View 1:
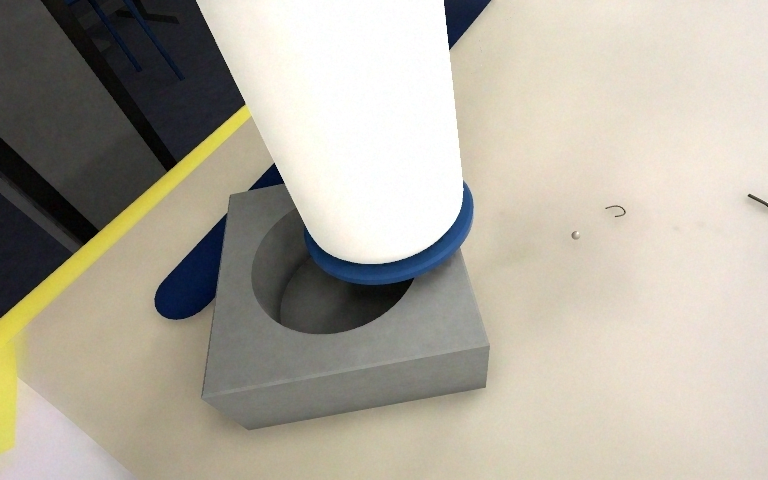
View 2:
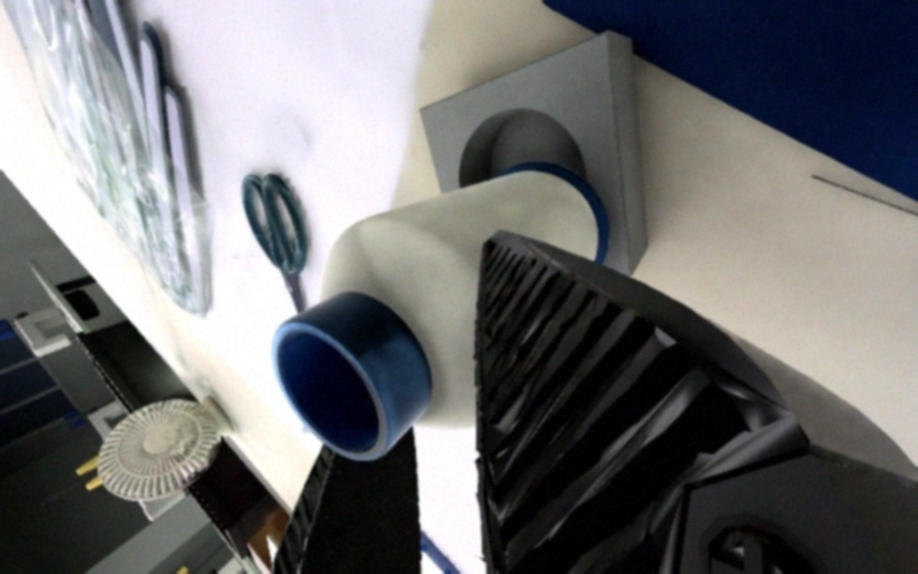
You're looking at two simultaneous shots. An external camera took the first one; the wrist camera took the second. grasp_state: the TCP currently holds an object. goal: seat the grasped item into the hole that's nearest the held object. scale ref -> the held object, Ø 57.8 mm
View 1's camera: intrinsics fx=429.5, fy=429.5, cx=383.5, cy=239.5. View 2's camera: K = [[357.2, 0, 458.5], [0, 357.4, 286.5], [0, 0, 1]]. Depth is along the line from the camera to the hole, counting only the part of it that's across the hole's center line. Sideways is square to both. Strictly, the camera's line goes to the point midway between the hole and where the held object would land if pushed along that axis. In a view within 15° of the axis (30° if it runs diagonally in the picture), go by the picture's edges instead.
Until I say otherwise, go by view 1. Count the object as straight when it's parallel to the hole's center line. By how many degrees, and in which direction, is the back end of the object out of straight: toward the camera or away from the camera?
6°, away from the camera
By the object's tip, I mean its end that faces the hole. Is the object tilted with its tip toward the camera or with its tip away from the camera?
It's tilted 6° with its tip toward the camera.
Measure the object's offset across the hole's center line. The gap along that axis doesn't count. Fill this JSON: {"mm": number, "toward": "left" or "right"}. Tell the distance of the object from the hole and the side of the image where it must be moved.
{"mm": 21, "toward": "left"}
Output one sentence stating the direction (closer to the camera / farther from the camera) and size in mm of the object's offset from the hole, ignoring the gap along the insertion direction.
The object is 5 mm farther from the camera.
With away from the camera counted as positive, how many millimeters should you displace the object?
-5 mm
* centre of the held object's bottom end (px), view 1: [387, 217]
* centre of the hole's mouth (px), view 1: [334, 254]
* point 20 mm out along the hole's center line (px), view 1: [319, 216]
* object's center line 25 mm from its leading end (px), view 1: [371, 158]
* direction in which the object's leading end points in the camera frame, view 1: [0.21, 0.68, 0.71]
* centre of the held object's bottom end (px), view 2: [536, 234]
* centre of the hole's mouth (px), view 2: [516, 185]
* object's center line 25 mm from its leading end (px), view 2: [513, 251]
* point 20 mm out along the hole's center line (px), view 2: [492, 196]
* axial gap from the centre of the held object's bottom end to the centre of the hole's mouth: 5 mm
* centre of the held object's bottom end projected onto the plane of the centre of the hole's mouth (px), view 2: [540, 230]
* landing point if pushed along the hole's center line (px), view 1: [389, 227]
